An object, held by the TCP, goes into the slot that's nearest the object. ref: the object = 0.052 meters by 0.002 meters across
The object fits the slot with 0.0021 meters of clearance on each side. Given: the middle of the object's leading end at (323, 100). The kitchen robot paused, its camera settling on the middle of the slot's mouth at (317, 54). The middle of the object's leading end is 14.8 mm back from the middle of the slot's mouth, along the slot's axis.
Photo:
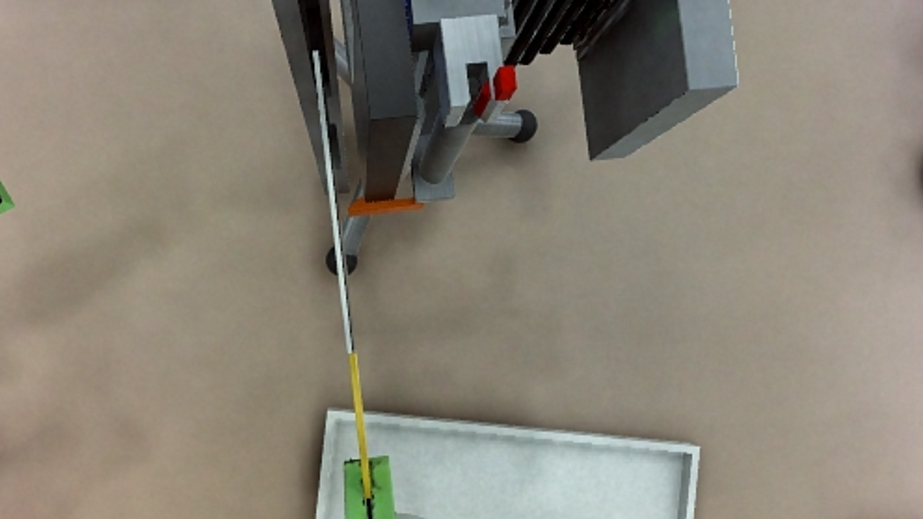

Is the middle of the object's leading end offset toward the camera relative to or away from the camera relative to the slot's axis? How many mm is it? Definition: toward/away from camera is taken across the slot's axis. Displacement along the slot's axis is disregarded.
1.8 mm away

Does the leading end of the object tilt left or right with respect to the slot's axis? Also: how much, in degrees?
0.6° right

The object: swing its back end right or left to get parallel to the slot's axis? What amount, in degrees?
0.6° right

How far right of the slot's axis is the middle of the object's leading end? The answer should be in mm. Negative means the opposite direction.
0.2

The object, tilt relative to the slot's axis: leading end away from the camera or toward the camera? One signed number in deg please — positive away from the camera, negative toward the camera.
1.1
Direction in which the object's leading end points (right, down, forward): [-0.11, -0.99, 0.02]
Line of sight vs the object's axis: 60.7°
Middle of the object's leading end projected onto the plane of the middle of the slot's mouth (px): (318, 57)
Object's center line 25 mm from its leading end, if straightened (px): (332, 171)
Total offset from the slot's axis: 1.8 mm
